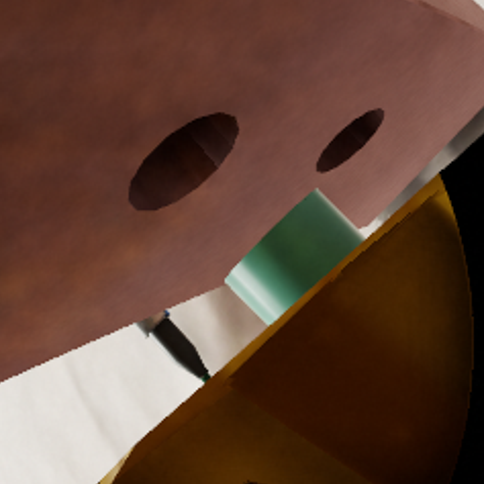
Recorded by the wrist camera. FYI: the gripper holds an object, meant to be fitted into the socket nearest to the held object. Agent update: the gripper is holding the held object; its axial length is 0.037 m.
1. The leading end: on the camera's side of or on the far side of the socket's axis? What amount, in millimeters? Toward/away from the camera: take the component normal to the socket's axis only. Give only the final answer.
Camera's side, 2.5 mm
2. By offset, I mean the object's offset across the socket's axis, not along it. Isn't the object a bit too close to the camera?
Yes
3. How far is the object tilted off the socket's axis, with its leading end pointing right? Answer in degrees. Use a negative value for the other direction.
-4
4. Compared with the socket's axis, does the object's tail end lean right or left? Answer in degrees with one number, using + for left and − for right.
-4
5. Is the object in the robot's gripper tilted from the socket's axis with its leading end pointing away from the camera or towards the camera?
Towards
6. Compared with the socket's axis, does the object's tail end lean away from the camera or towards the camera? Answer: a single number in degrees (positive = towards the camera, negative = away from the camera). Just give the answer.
-11
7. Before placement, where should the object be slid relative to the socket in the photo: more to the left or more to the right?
It should be slid more to the left.
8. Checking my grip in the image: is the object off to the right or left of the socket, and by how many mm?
Right, 2.3 mm
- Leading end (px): (268, 233)
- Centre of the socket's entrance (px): (184, 163)
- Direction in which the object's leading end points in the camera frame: [-0.70, -0.71, -0.09]
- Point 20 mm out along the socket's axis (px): (284, 282)
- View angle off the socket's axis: 65 deg
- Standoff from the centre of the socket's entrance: 14.9 mm
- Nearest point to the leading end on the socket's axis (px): (257, 250)
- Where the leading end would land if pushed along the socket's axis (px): (193, 145)
